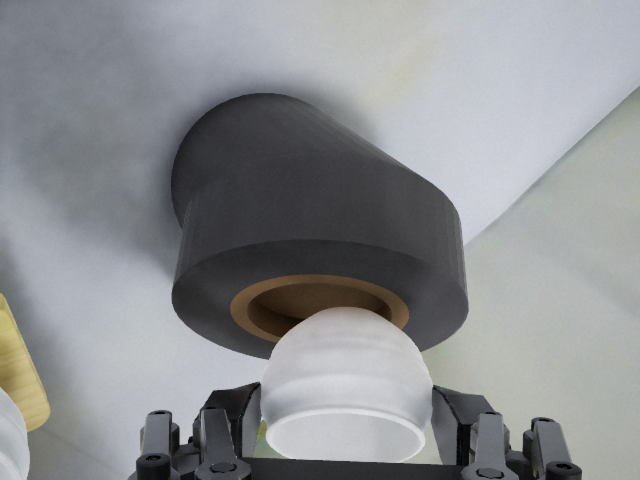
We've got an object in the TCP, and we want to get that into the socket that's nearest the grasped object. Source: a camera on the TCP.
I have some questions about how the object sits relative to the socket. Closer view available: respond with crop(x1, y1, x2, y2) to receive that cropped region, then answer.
crop(170, 120, 530, 480)
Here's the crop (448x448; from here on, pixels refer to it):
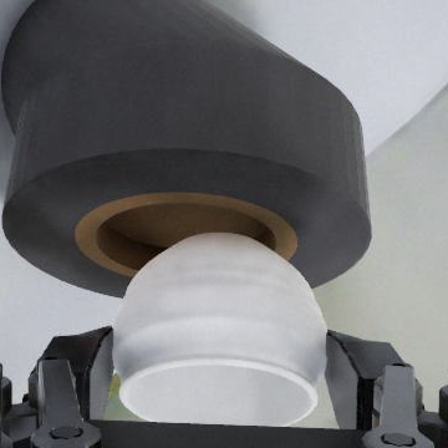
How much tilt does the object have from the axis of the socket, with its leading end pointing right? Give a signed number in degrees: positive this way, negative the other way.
0
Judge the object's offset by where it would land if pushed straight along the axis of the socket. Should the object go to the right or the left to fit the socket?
It should go to the left.
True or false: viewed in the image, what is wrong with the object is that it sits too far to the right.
True
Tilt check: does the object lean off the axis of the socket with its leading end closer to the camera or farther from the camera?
Farther
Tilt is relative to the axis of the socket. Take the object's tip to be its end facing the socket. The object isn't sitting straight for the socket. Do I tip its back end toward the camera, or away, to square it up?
Away
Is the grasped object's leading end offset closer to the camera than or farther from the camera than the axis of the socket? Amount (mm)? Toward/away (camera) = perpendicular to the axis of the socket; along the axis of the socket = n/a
1 mm closer
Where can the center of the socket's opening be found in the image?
[185, 244]
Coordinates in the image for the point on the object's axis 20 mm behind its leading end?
[219, 318]
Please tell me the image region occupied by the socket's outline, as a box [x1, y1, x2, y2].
[96, 202, 276, 278]
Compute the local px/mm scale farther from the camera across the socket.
1.3
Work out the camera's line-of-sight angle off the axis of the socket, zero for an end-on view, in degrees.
66
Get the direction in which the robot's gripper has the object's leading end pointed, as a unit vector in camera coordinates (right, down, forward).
[0.04, -0.79, 0.62]
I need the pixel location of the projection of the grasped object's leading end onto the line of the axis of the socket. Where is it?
[185, 257]
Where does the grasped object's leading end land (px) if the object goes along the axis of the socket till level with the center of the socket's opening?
[220, 244]
